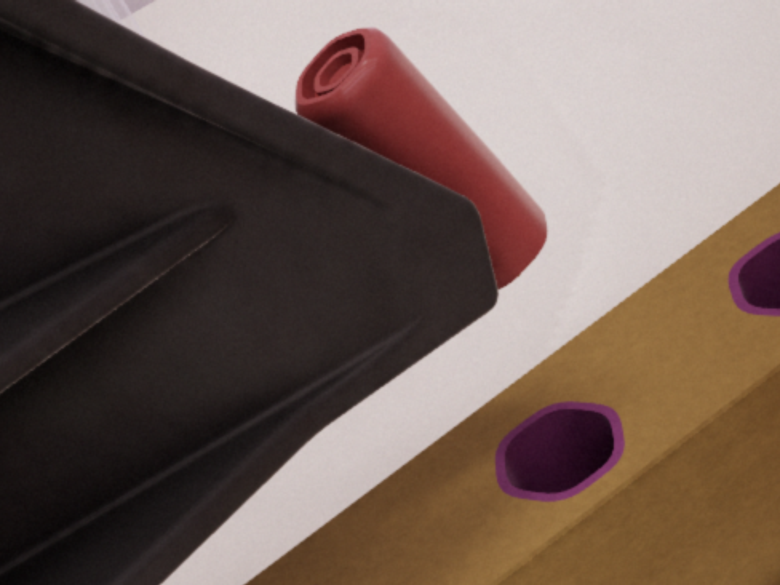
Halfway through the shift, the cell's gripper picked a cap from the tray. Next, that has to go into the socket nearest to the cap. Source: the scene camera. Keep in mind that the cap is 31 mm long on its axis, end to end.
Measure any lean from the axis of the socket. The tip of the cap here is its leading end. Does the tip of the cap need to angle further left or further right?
Further left
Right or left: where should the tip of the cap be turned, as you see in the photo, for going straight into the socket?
left
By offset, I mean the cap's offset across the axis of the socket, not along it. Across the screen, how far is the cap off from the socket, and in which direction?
4.0 mm to the right
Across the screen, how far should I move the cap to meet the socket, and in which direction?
4.0 mm to the left
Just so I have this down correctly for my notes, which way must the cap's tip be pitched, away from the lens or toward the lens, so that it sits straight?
Toward
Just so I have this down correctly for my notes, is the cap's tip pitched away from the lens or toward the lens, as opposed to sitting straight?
Away
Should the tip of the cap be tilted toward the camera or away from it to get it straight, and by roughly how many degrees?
Toward the camera, 2°
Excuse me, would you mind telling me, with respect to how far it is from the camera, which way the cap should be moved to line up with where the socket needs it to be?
Nearer the camera
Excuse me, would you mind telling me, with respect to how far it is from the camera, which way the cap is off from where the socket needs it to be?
Too far from the camera
